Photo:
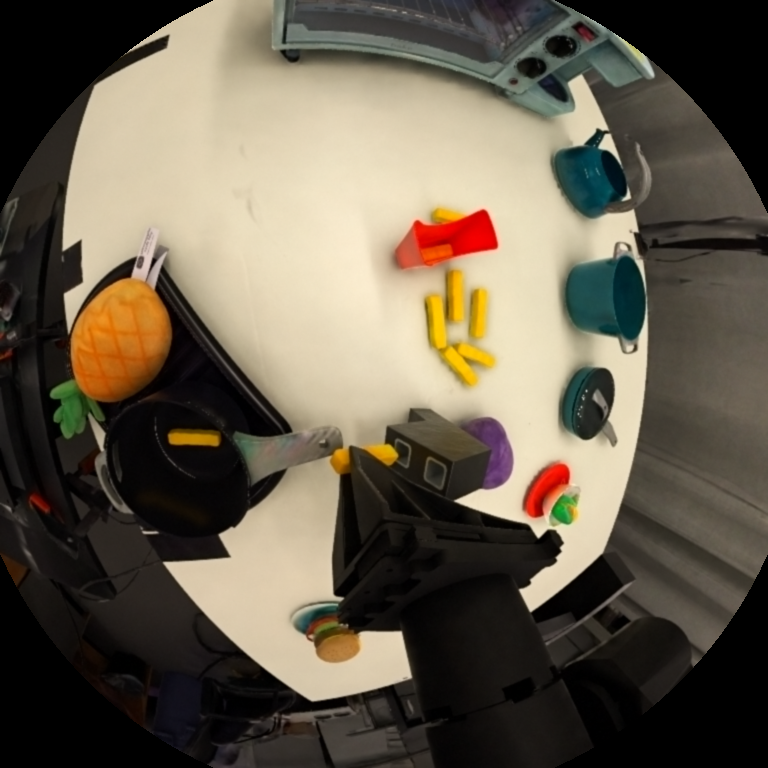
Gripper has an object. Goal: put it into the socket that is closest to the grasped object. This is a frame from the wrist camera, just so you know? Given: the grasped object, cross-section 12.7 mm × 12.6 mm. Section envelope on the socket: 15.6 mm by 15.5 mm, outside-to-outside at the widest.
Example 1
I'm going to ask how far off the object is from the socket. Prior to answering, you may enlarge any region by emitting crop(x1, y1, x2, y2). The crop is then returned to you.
crop(340, 400, 440, 500)
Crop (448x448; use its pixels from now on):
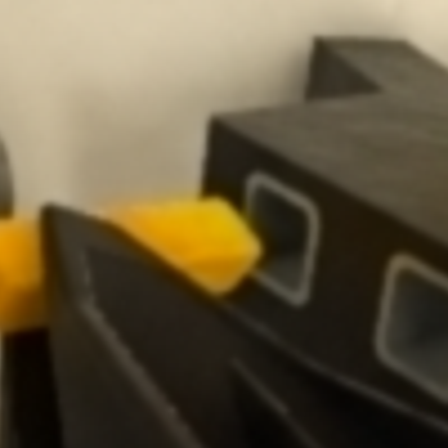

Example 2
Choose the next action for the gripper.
Swing the object's rear end 13° away from the viewer, pivoting on its leading end. Turn it 25° anticlockwise, as seen from its rear end. Then slide it straight in.

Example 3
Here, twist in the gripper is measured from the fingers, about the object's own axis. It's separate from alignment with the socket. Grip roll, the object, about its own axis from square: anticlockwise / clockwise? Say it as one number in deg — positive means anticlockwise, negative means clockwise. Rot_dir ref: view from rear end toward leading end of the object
-5

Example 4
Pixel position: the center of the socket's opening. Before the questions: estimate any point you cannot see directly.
[277, 238]

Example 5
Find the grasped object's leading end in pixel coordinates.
[233, 244]

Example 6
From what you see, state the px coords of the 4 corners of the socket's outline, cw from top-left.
[254, 179], [313, 213], [300, 297], [243, 261]

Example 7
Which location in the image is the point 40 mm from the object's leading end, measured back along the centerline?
[50, 272]

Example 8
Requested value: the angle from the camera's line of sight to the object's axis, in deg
41°

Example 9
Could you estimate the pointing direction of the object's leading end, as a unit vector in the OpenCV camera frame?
[0.67, 0.08, 0.74]

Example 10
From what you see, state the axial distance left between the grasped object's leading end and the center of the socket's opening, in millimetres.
9.4 mm

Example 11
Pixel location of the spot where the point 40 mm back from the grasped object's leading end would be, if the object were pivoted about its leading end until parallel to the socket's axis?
[17, 285]

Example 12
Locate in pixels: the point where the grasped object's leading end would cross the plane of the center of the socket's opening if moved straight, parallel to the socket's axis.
[278, 235]

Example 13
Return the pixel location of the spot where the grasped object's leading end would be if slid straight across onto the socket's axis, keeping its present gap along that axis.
[232, 247]
